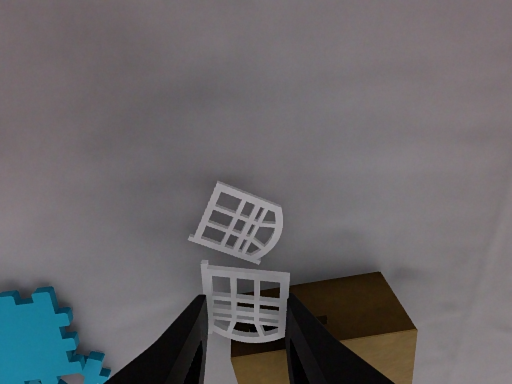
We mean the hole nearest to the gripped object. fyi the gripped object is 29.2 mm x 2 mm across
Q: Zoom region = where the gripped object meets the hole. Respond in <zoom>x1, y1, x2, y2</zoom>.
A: <zoom>90, 104, 370, 384</zoom>
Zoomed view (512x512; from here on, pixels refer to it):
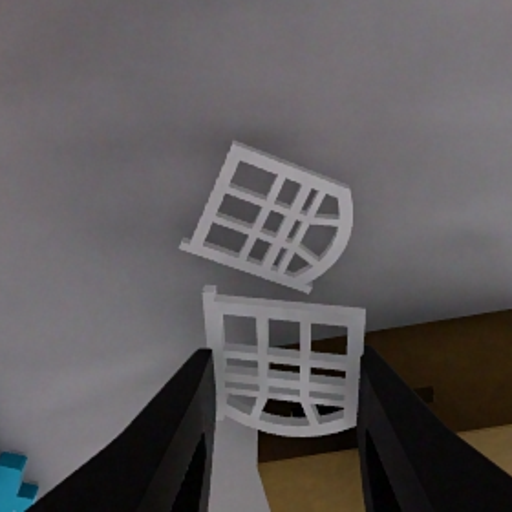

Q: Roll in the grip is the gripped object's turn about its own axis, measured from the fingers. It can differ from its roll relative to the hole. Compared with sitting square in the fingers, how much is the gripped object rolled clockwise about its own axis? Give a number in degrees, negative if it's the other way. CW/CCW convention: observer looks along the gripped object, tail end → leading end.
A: 10

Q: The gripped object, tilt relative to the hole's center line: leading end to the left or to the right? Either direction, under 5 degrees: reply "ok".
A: left

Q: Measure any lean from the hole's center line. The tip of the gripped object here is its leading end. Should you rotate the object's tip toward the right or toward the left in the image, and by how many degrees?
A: Toward the right, 10°

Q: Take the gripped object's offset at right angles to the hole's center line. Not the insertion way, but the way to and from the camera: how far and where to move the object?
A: 4 mm farther from the camera

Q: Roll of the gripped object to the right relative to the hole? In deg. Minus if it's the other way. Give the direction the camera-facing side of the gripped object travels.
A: -11

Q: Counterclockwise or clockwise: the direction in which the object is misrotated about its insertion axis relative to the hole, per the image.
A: clockwise

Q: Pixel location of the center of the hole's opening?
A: (362, 404)

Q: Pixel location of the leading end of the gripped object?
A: (285, 431)

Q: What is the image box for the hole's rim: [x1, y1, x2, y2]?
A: [290, 386, 436, 424]

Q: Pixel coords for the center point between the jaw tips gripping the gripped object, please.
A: (285, 371)

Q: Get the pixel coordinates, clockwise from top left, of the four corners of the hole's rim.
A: (290, 408), (431, 386), (436, 401), (291, 424)

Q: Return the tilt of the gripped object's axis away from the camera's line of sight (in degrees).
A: 39 degrees

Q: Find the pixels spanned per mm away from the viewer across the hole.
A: 3.9

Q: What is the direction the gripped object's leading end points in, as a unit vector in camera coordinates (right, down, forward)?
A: [0.00, 0.91, 0.42]

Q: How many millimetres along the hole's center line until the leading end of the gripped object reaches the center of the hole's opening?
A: 3 mm

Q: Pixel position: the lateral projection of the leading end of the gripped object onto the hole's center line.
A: (360, 395)

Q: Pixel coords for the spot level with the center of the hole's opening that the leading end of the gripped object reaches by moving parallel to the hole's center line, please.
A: (287, 441)
